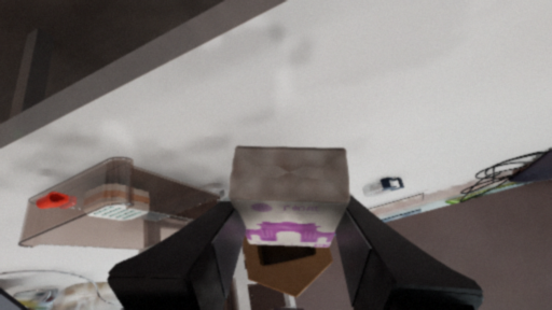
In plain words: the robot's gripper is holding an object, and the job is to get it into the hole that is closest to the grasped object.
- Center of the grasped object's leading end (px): (289, 225)
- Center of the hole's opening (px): (285, 245)
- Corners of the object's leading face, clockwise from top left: (251, 205), (328, 207), (330, 248), (247, 245)
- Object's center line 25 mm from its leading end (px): (289, 212)
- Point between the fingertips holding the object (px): (289, 190)
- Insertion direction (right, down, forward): [0.08, 0.42, 0.91]
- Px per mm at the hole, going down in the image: 1.1
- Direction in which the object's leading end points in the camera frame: [0.04, 0.51, 0.86]
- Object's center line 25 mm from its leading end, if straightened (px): (287, 217)
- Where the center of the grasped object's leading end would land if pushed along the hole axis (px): (293, 246)

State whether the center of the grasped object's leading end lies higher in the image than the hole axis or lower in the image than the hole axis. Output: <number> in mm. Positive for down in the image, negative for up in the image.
1.3

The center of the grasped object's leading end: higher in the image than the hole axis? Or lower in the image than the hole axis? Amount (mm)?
1.3 mm lower

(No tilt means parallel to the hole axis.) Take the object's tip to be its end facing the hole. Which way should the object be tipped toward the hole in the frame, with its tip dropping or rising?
rising

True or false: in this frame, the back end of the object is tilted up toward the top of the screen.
True

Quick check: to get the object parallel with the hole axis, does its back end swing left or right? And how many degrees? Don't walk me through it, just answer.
2.5 degrees left

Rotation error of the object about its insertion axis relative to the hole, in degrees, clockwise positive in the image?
+13.5

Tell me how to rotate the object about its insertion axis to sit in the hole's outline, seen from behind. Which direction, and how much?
Counterclockwise, 13.5 degrees
